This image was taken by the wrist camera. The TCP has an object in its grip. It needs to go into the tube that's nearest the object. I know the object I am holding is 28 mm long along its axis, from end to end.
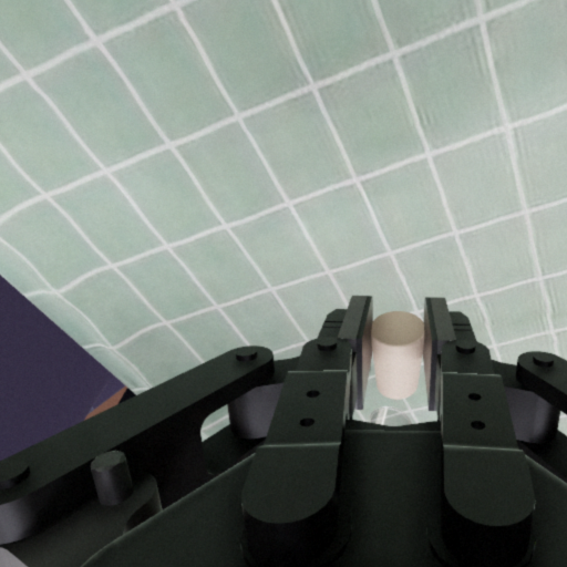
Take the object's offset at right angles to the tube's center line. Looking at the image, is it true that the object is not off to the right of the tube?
Yes
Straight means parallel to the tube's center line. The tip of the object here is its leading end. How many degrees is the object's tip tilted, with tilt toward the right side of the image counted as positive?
12°
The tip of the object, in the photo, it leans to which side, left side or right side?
right
